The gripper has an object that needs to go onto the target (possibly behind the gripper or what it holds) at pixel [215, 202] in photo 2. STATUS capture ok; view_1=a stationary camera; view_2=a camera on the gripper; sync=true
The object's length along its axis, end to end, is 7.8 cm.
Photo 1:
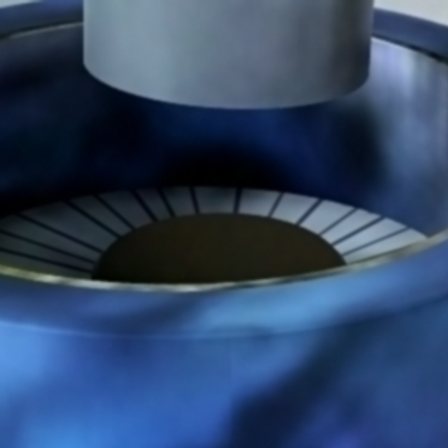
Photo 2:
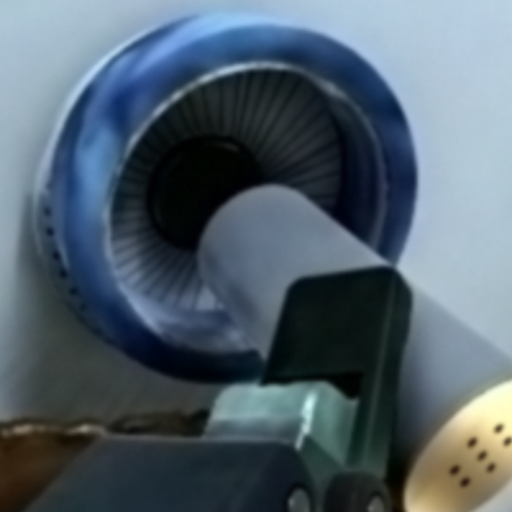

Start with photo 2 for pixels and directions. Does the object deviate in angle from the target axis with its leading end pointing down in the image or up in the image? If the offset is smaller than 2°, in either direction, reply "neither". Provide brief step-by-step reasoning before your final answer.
Leading end at (260, 246)
50 mm back along its center line: (381, 365)
If it were straight, that would be at (375, 348)
The difference has a component of 19.6 px down in the image
At about 4.46 px/mm, that's 19.6 / 4.46 = 4.4 mm
Its back end leans asin(4.4 / 50) = 5° that way, so its leading end points up in the image
So: up

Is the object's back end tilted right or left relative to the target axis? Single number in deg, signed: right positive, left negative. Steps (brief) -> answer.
Leading end at (260, 246)
50 mm back along its center line: (381, 365)
If it were straight, that would be at (375, 348)
The difference has a component of 8.0 px right
At about 4.93 px/mm, that's 8.0 / 4.93 = 1.6 mm
Its back end leans asin(1.6 / 50) = 2° that way, so its leading end points left
So: 2

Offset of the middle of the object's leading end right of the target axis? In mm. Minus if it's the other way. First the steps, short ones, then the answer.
Leading end at (260, 246), target at (215, 202)
Gap along the axis ≈ 22.7 mm
Pushed straight on, it lands at (224, 213)
Its miss has a component of 9.1 px right
Scale that way ≈ 3.66 px/mm
Offset = 9.1 / 3.66 = 2.5 mm
So: 2.5

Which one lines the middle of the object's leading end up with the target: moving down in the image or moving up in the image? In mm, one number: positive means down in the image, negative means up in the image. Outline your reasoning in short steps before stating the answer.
Leading end at (260, 246), target at (215, 202)
Gap along the axis ≈ 22.7 mm
Pushed straight on, it lands at (224, 213)
Its miss has a component of 12.1 px down in the image
Scale that way ≈ 3.57 px/mm
Offset = 12.1 / 3.57 = 3.4 mm
So: -3.4

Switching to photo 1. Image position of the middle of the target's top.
(220, 265)

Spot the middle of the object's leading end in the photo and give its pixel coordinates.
(227, 64)

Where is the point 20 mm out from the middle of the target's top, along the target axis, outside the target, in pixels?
(218, 101)

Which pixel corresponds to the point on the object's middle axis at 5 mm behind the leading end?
(228, 19)

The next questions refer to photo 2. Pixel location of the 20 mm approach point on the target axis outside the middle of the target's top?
(245, 231)

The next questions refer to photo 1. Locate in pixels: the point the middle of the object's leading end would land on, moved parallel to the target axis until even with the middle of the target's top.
(228, 249)

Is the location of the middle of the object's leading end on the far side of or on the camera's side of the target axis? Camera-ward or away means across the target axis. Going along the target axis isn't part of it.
far side
